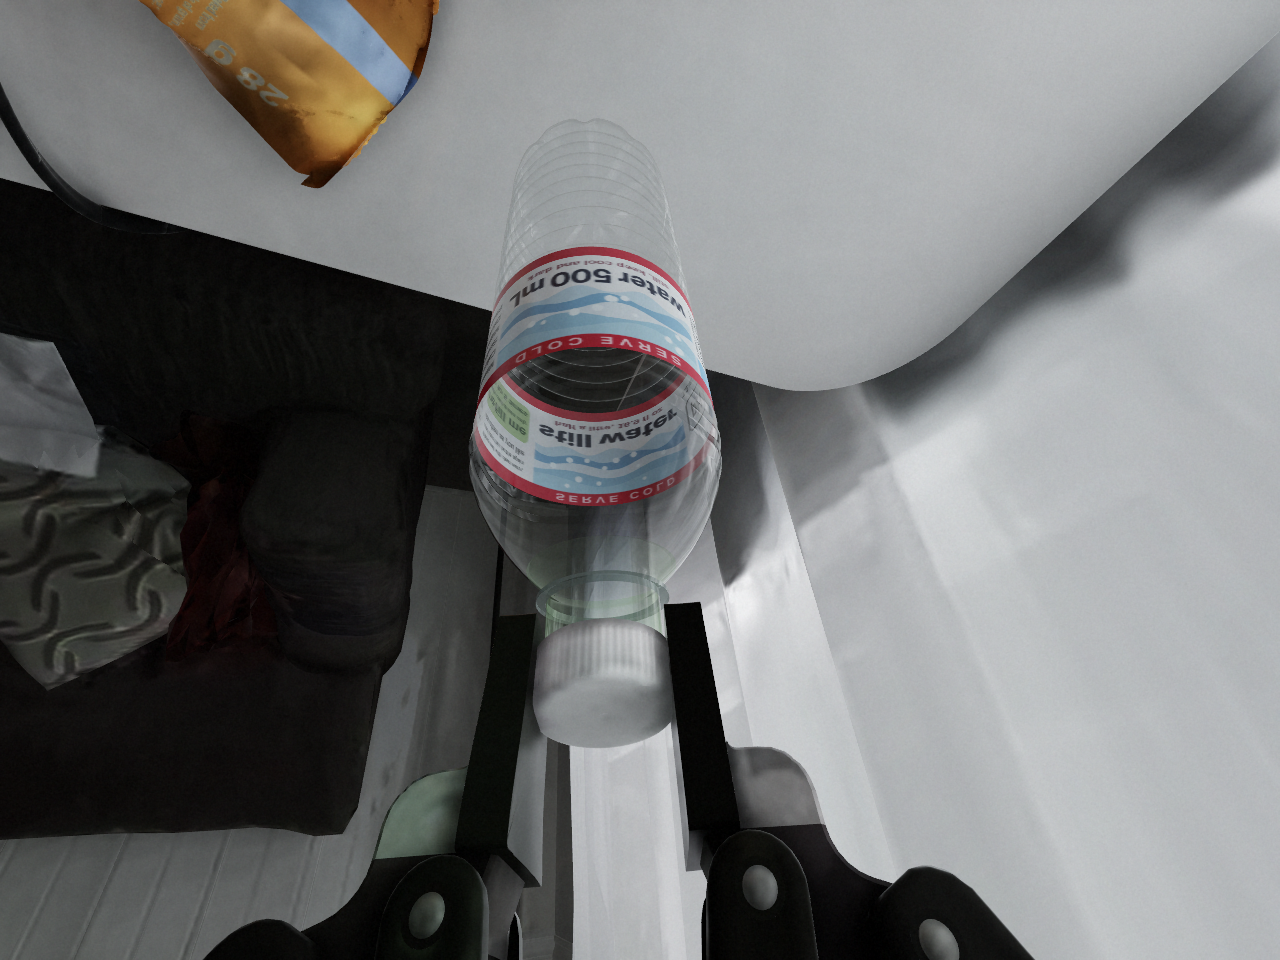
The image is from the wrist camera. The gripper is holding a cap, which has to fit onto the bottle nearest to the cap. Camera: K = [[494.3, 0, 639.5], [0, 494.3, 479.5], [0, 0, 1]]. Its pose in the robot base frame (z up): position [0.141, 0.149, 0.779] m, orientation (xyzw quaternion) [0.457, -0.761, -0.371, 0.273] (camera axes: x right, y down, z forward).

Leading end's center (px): (604, 660)
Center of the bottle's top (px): (603, 605)
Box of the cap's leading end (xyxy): [534, 618, 672, 696]
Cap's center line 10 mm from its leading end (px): (604, 710)
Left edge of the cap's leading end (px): (534, 664)
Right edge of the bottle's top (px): (669, 601)
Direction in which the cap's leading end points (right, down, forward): [-0.07, -0.62, 0.78]
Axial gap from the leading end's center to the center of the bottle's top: 11.5 mm
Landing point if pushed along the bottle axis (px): (602, 604)
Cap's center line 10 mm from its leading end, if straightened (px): (606, 716)
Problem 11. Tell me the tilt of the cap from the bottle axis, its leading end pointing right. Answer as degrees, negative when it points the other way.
1
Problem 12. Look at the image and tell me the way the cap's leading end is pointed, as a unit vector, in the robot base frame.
[-0.26, 0.12, -0.96]
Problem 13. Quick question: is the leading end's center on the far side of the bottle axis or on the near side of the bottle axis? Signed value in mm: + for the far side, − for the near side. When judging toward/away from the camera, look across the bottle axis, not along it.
-0.2
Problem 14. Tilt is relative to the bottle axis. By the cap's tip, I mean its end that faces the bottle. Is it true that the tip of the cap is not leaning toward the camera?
Yes
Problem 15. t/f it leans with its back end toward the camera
true
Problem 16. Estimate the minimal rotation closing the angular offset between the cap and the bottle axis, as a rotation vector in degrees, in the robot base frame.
[-7, -15, 0]
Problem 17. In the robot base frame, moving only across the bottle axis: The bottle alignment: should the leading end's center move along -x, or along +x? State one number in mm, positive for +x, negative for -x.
-0.3
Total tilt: 16°
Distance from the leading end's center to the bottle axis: 0.3 mm
